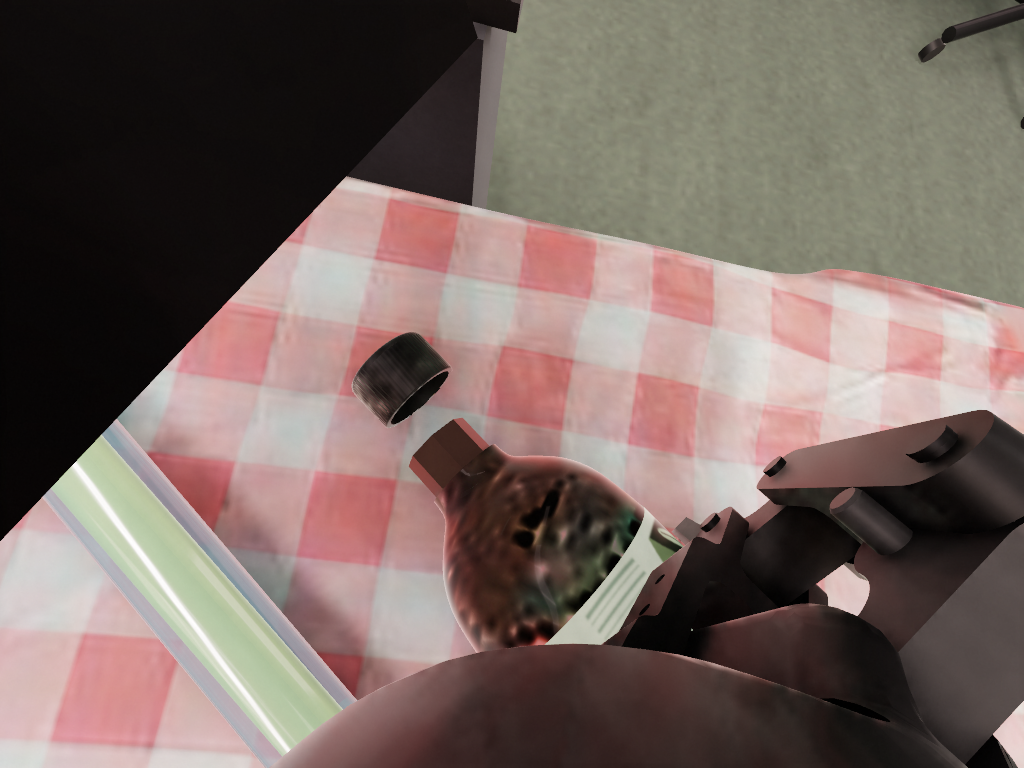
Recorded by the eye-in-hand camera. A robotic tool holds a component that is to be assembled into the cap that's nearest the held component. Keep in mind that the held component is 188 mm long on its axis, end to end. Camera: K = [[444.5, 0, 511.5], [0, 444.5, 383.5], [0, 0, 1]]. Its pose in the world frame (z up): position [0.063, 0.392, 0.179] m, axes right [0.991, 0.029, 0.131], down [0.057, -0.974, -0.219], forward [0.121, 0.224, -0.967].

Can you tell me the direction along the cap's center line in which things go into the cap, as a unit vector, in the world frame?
[-0.73, 0.69, 0.00]

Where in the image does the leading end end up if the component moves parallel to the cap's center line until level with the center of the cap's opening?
(408, 412)

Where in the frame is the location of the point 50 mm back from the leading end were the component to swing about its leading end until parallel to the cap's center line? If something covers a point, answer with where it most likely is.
(542, 553)

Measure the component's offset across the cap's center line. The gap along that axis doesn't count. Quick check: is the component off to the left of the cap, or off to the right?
It's off to the left.

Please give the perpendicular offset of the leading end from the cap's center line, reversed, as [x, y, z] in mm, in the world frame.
[4.0, 4.3, 4.4]

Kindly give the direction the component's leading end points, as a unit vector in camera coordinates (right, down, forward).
[-0.70, -0.69, 0.18]

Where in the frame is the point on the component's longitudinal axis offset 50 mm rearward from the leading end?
(544, 557)

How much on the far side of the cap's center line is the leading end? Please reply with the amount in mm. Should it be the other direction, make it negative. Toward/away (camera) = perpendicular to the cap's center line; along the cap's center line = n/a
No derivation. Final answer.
4

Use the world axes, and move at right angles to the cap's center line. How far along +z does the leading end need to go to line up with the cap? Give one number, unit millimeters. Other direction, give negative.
4

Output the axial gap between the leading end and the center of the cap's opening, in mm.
13 mm

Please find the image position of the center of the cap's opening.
(420, 397)

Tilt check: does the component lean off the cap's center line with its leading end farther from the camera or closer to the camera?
farther

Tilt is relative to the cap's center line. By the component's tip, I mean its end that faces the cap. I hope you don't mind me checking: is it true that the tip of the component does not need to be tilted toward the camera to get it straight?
No

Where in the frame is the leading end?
(435, 441)

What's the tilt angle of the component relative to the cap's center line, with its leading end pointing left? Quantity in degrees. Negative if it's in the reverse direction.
0

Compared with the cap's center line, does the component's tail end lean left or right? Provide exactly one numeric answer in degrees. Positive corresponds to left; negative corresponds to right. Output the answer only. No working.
0
